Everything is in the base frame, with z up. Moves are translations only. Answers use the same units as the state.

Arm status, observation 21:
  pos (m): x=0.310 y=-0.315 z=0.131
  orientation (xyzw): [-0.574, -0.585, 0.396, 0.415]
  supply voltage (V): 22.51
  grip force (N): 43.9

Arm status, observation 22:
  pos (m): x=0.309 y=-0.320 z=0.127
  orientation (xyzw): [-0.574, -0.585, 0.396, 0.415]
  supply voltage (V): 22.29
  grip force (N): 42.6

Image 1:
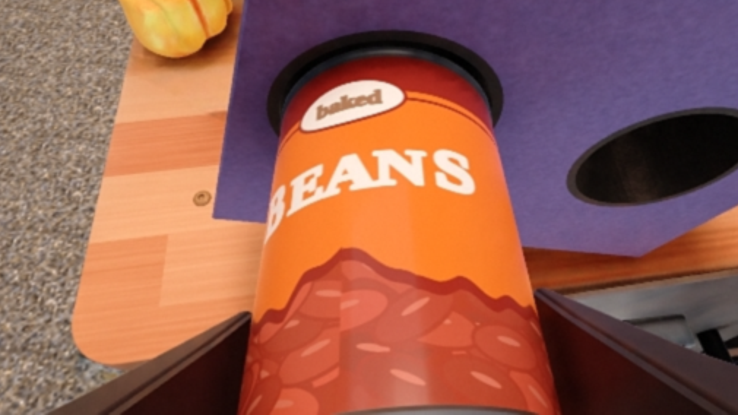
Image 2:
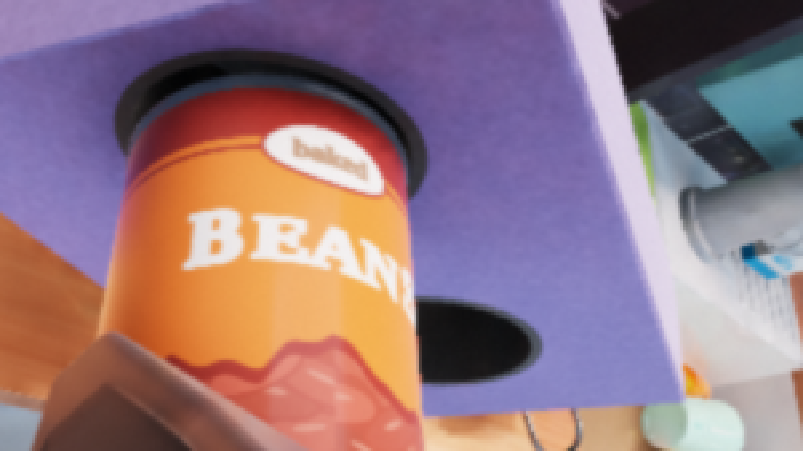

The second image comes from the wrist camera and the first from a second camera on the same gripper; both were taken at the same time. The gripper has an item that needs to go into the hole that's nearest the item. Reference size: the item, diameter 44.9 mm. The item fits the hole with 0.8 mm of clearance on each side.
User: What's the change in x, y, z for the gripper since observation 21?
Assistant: x=-0.001 y=-0.005 z=-0.004
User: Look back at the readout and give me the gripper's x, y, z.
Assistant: x=0.309 y=-0.320 z=0.127
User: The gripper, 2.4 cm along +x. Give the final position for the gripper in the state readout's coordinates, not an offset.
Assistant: x=0.333 y=-0.320 z=0.127
